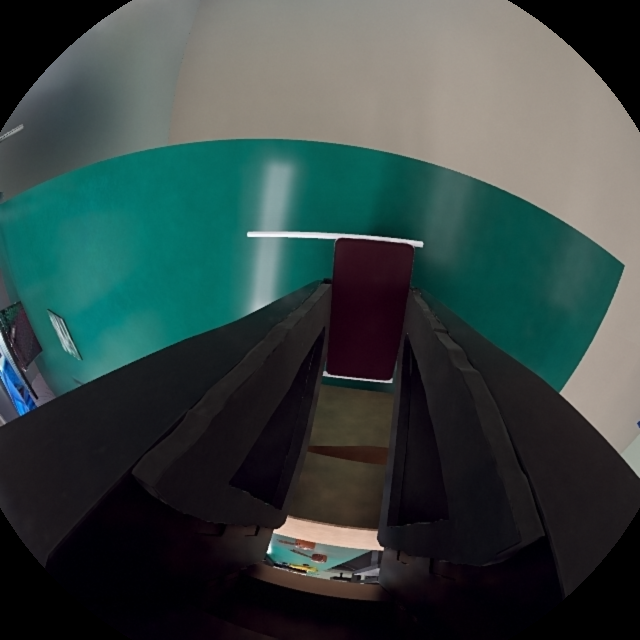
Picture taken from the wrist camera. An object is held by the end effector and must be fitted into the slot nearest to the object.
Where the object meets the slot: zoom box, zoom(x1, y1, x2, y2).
zoom(120, 120, 480, 480)
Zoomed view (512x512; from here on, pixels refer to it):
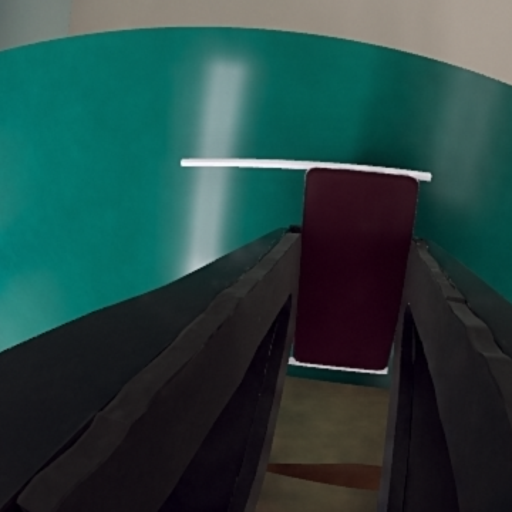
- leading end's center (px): (288, 363)
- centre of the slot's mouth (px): (346, 474)
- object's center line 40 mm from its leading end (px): (301, 181)
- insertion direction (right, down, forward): [-0.02, 0.87, 0.48]
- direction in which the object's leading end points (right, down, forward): [-0.06, 0.96, 0.29]
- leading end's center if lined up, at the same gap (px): (367, 394)
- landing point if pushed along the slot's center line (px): (284, 447)
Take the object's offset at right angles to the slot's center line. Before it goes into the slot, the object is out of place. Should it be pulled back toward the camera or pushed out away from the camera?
Pulled back
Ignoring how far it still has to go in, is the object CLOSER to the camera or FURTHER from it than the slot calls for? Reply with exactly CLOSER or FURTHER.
FURTHER
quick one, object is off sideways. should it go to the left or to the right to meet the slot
to the right
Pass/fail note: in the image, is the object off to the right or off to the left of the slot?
Off to the left
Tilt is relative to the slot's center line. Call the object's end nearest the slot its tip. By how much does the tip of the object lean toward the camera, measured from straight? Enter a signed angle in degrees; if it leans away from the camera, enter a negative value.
12.4°
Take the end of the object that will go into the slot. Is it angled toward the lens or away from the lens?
Toward the lens
